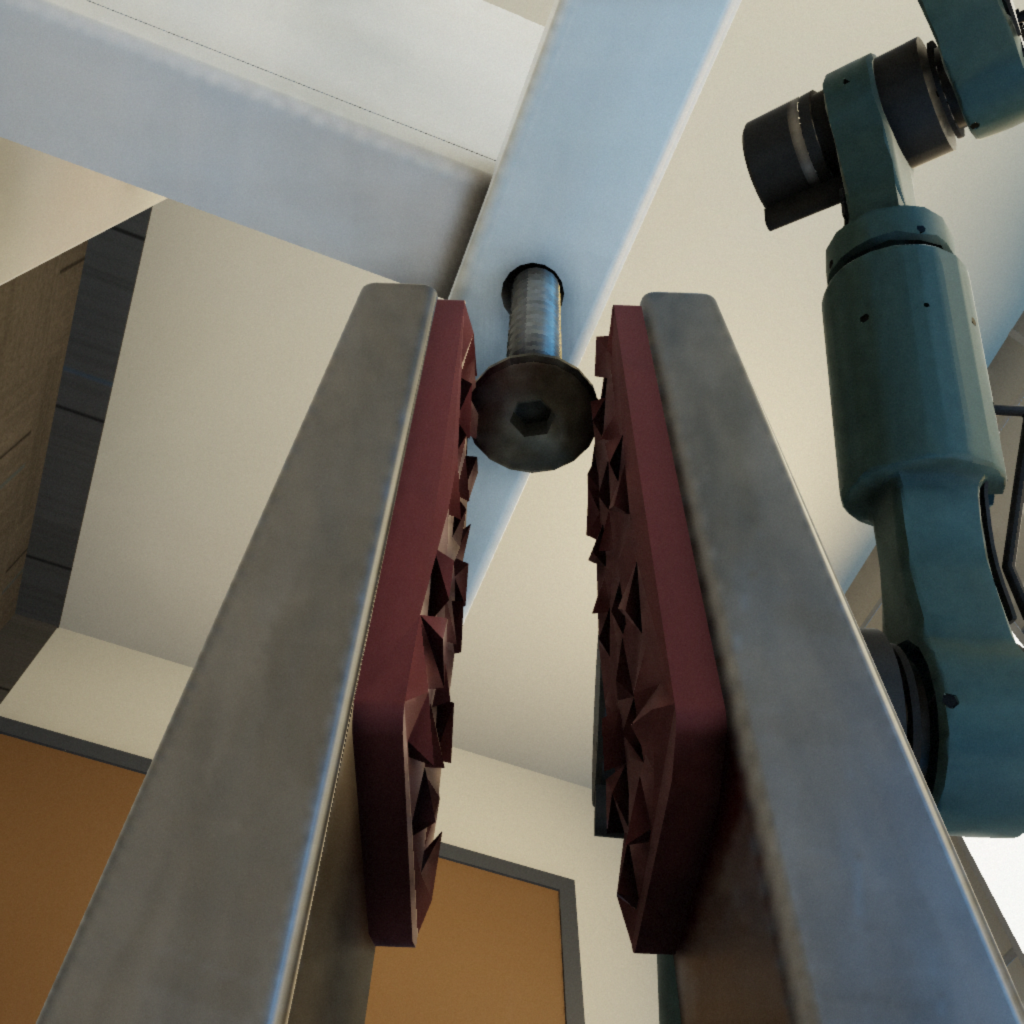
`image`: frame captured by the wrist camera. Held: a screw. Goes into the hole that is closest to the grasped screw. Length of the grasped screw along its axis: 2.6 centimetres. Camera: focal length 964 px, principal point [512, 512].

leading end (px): [535, 288]
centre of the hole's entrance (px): [532, 294]
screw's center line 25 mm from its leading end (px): [532, 413]
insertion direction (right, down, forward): [0.01, -0.48, 0.88]
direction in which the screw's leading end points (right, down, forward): [0.03, -0.58, 0.82]
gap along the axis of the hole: 3.2 mm
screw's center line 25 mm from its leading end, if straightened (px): [538, 380]
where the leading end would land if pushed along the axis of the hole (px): [535, 279]
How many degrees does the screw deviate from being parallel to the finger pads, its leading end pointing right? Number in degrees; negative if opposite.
0
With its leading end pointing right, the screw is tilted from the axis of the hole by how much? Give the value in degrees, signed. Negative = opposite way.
+1
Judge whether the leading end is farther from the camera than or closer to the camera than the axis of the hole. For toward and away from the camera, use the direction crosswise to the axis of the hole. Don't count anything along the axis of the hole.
closer
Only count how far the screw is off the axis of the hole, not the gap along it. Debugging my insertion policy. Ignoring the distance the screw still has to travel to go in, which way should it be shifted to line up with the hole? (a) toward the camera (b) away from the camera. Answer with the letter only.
b
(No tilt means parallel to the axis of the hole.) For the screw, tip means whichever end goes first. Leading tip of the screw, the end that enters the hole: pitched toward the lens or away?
Toward the lens
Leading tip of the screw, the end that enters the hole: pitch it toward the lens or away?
Away
